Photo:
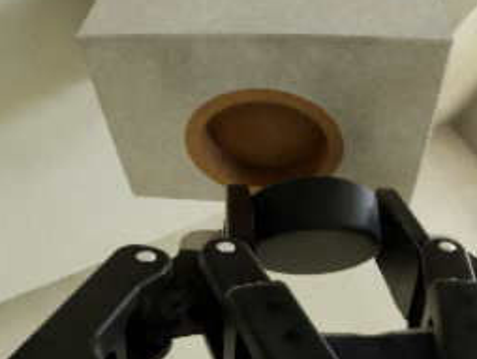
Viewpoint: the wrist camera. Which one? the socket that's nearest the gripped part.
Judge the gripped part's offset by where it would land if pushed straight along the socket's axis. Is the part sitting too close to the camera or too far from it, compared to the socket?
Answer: Too far
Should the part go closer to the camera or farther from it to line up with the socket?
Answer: Closer
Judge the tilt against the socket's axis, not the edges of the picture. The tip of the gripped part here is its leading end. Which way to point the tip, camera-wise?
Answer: Away from the camera.
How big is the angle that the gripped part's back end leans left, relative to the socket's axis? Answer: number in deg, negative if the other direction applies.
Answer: -6
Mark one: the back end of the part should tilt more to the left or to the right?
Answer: left
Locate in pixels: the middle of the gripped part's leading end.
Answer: (310, 205)
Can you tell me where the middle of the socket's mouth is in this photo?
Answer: (263, 148)
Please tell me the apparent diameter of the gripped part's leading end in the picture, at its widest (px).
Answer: 131 px
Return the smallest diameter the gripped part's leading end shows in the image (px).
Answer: 57 px
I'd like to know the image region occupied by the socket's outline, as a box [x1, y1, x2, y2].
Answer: [199, 101, 328, 188]
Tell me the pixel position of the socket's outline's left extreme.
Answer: (199, 143)
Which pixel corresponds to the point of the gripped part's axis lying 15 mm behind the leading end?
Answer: (312, 248)
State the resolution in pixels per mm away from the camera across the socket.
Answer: 2.0
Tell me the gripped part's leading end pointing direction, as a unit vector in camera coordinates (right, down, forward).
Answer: [0.02, -0.84, 0.55]
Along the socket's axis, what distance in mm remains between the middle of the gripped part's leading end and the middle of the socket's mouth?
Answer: 18 mm
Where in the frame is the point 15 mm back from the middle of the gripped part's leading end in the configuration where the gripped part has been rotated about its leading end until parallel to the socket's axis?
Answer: (308, 245)
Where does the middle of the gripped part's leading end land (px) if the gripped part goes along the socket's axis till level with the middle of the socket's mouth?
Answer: (312, 164)
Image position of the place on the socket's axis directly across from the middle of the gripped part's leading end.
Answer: (258, 190)
